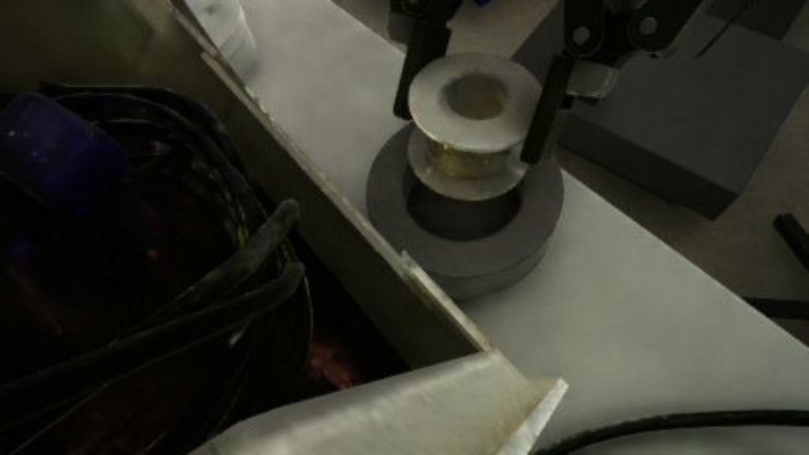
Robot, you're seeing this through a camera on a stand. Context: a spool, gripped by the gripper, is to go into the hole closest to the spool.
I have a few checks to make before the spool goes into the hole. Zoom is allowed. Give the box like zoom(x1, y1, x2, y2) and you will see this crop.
zoom(330, 20, 590, 280)
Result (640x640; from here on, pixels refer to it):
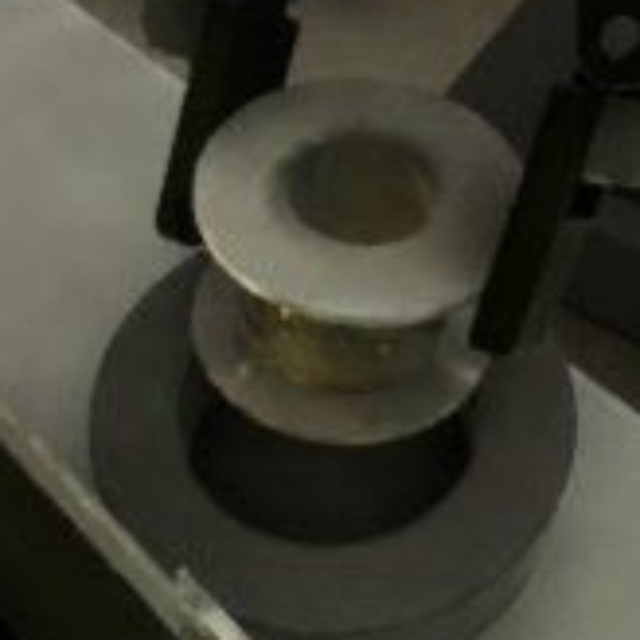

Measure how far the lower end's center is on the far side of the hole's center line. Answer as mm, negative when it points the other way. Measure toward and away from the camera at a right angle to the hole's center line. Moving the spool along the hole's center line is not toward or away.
+13.7

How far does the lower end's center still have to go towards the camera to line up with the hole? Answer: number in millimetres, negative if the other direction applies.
+13.7

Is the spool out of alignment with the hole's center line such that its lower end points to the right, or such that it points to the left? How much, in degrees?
Left, 7°

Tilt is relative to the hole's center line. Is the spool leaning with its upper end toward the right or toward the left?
Its upper end is leaning toward the right.

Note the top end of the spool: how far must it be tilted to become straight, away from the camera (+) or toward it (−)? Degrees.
-6°

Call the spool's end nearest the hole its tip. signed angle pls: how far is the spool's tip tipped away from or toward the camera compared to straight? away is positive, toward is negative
-6°
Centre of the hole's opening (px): x=326, y=407
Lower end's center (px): x=340, y=324
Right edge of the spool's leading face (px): x=489, y=328
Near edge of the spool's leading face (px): x=346, y=445
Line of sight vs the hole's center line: 30°
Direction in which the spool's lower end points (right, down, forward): [0.00, 0.53, 0.85]
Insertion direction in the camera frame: [0.12, 0.43, 0.90]
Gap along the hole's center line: 4.8 mm
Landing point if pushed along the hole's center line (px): x=340, y=339
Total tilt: 9°
